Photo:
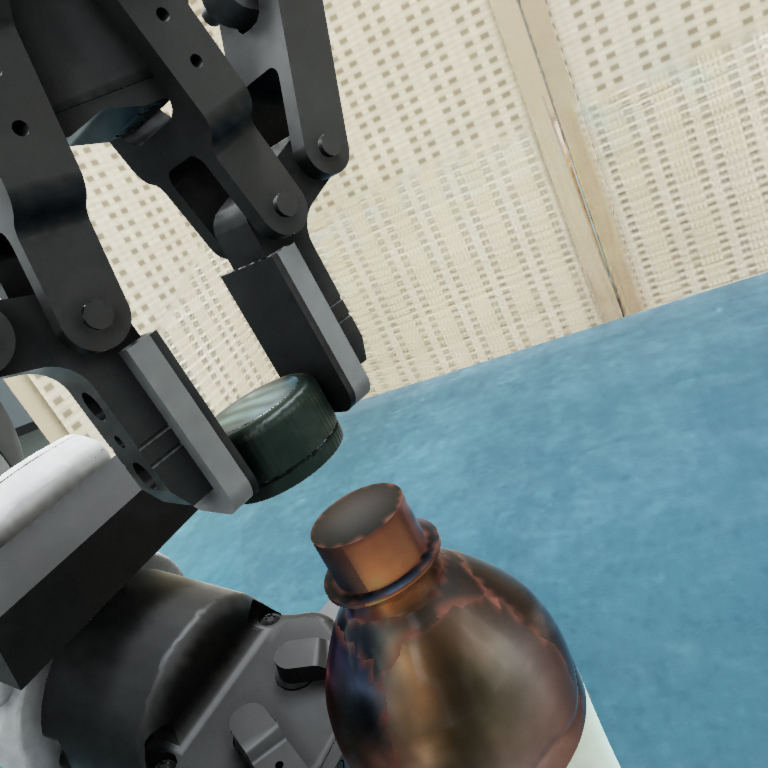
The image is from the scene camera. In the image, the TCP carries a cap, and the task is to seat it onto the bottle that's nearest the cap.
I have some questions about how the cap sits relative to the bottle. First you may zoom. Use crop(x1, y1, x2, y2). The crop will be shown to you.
crop(160, 270, 550, 660)
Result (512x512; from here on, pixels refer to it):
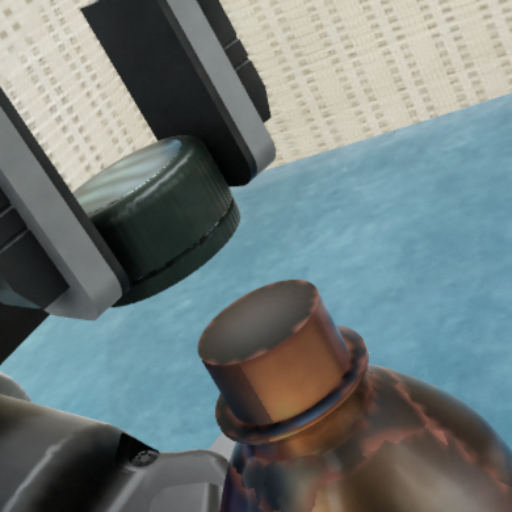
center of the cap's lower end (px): (168, 254)
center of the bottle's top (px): (257, 320)
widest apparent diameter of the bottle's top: 136 px
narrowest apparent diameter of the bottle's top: 60 px
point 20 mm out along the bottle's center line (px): (208, 232)
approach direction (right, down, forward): [0.43, 0.85, 0.31]
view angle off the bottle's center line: 64 degrees
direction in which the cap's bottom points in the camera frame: [0.46, 0.83, 0.30]
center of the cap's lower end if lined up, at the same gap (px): (199, 216)
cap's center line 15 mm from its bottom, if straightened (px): (125, 180)

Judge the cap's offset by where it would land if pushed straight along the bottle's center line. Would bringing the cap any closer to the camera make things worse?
Yes

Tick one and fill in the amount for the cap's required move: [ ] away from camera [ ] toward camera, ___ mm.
Away from camera, 9 mm

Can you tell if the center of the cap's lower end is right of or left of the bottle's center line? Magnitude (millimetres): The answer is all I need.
left, 8 mm

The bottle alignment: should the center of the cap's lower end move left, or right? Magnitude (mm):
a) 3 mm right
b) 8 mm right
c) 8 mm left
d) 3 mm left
b

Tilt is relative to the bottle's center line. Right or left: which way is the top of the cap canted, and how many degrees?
Left, 2 degrees

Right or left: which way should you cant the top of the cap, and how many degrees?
Right, 2 degrees

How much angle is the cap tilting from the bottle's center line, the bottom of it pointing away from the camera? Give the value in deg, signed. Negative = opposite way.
-1
